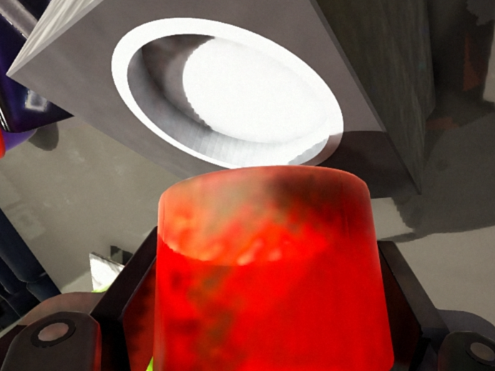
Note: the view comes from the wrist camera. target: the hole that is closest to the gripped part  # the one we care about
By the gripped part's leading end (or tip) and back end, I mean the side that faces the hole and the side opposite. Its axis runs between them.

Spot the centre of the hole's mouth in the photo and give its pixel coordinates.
(231, 119)

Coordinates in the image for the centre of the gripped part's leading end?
(265, 193)

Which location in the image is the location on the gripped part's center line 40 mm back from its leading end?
(275, 349)

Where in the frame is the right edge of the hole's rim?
(323, 147)

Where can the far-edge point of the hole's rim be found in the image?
(225, 162)

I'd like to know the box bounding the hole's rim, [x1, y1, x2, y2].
[127, 34, 329, 168]

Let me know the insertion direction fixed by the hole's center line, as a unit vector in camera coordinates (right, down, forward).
[0.18, -0.92, 0.34]

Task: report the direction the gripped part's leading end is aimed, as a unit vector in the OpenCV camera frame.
[-0.08, -0.98, 0.16]

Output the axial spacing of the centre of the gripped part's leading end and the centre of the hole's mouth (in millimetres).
19.6 mm

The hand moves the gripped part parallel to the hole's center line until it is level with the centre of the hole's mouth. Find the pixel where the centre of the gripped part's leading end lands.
(279, 132)

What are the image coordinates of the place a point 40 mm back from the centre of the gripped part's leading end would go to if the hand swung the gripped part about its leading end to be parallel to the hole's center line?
(229, 351)

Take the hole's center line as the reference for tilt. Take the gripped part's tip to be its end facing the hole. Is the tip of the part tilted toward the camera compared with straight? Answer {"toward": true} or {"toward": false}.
{"toward": true}

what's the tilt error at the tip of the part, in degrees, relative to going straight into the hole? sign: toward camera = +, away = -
+7°

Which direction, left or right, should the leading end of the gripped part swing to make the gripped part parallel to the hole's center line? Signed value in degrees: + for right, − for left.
17

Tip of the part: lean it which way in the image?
Right
